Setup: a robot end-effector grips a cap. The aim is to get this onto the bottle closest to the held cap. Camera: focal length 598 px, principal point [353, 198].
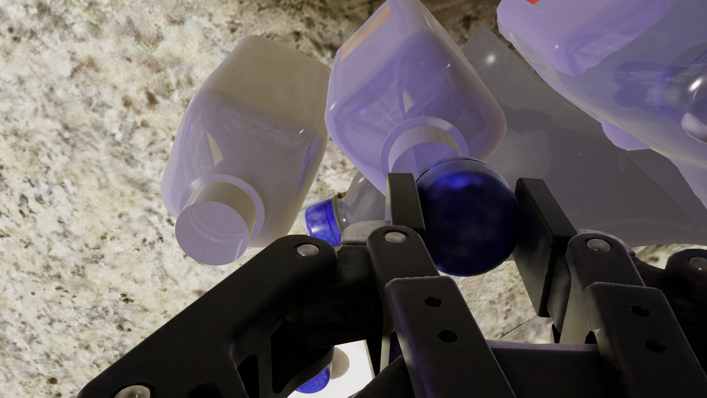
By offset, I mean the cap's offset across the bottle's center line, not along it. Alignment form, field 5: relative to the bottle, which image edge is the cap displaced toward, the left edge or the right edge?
Right edge
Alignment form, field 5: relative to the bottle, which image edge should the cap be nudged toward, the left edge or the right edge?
Left edge
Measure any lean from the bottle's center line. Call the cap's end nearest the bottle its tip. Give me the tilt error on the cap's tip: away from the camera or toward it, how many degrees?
Away from the camera, 8°
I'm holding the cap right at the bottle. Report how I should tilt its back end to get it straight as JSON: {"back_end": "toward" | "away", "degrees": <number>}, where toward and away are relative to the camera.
{"back_end": "away", "degrees": 8}
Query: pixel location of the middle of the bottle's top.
[429, 178]
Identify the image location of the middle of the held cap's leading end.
[457, 206]
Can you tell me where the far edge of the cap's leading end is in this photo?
[470, 252]
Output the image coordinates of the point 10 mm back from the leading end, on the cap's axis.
[462, 218]
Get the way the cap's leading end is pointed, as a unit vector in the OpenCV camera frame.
[0.02, -0.31, 0.95]
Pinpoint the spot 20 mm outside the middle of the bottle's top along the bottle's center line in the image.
[436, 205]
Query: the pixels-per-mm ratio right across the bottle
3.0
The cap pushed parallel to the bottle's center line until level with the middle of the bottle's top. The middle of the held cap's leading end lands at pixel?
[446, 172]
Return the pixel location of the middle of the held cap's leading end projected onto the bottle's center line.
[438, 213]
